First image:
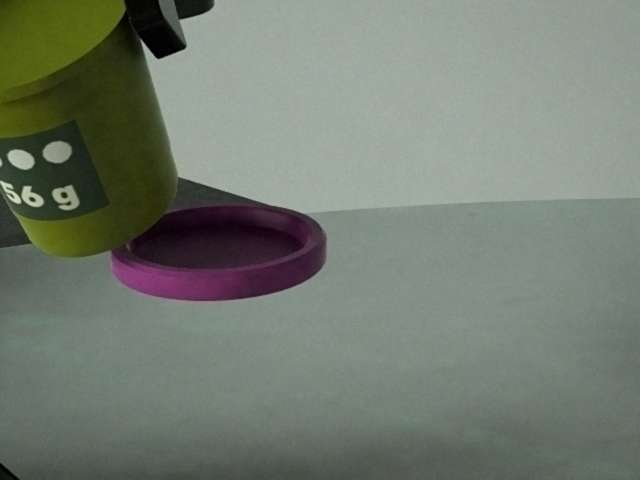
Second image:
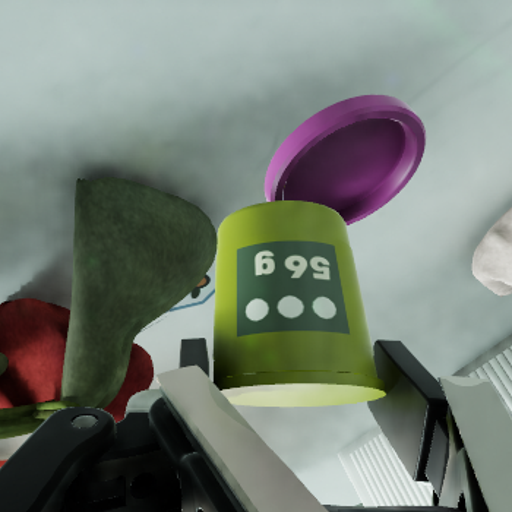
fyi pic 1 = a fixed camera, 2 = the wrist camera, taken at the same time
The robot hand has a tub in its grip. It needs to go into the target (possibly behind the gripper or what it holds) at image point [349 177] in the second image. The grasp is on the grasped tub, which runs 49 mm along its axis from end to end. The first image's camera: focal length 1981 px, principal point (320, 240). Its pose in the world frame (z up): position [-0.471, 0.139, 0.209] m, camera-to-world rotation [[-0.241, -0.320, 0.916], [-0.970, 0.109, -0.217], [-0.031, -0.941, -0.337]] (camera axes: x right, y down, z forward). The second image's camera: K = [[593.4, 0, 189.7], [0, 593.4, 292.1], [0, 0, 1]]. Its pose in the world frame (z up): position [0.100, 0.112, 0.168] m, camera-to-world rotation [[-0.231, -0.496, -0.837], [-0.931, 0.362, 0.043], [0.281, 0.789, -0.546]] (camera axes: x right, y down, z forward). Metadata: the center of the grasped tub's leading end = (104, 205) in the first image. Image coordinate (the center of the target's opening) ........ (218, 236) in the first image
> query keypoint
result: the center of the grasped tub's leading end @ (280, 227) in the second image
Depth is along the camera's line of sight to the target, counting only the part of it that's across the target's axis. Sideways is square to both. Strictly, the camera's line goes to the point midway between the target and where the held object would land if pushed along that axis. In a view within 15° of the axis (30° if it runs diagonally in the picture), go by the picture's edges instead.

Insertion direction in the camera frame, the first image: [0.03, 0.94, 0.34]
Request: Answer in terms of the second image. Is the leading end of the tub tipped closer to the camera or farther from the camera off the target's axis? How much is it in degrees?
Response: 8° closer
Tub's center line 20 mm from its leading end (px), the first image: (71, 137)
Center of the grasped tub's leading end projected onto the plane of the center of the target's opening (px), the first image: (107, 245)
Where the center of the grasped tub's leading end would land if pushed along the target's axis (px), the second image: (269, 204)
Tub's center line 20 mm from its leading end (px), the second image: (283, 292)
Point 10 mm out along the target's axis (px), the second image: (364, 200)
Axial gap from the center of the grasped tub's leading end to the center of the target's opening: 10 mm
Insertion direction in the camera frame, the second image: [-0.28, -0.79, 0.55]
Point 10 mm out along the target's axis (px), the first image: (216, 195)
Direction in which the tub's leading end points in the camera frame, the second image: [0.01, -0.95, 0.30]
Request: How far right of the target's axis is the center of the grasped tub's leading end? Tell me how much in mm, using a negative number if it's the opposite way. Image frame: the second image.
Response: -24
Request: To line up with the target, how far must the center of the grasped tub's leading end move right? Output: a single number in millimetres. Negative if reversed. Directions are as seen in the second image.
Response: +24
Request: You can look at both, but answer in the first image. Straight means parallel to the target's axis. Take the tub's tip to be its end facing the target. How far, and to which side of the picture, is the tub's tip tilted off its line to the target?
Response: 18° to the right
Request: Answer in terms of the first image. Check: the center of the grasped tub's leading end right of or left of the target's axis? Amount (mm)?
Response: 26 mm left
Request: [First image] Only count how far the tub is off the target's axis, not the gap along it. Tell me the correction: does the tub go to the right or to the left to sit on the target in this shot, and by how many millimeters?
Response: To the right, 26 millimeters
